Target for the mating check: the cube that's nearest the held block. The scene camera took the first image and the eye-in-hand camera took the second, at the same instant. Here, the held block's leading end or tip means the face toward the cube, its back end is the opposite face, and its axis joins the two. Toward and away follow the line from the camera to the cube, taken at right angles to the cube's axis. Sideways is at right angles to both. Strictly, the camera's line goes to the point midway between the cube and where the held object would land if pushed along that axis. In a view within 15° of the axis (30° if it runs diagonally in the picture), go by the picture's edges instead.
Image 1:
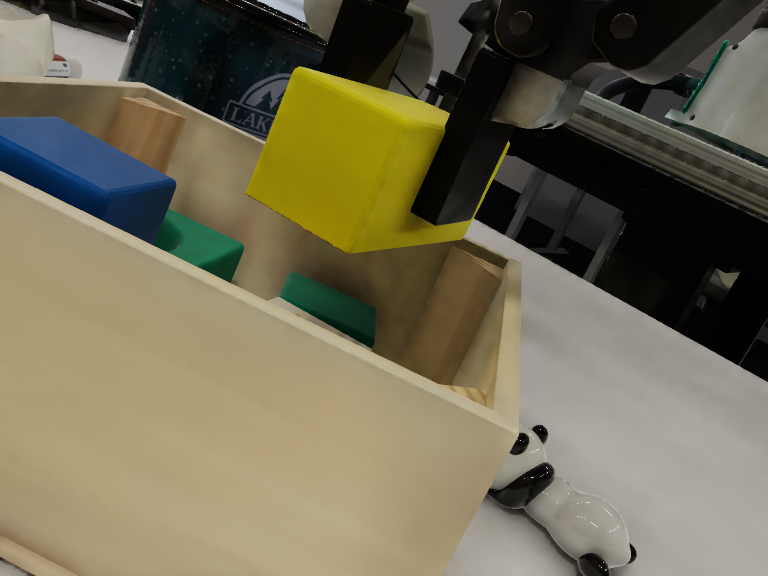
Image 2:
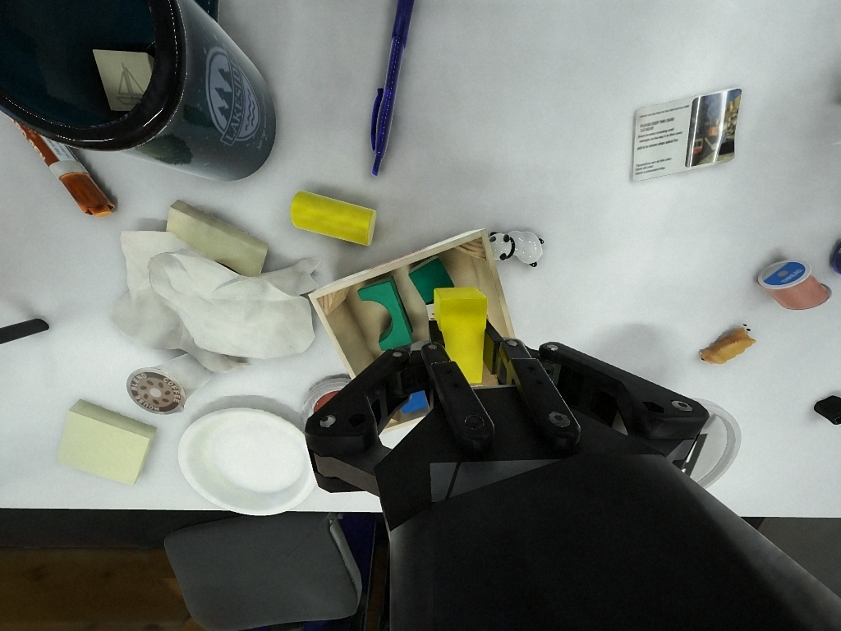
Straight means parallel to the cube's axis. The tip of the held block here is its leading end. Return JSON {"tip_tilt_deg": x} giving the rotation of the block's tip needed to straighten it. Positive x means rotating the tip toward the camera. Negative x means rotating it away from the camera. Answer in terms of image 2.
{"tip_tilt_deg": -2}

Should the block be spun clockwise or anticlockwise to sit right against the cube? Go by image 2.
anticlockwise

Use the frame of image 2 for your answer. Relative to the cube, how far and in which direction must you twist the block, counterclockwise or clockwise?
Twist it 9° counterclockwise.

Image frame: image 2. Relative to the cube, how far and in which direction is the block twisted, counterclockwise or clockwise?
It's twisted 9° clockwise.

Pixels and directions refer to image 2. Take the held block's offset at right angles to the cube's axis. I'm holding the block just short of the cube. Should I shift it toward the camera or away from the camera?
I should shift it away from the camera.

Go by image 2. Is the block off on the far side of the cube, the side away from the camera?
No

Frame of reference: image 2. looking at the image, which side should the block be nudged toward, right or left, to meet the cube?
left

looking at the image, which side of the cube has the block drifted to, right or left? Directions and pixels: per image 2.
right
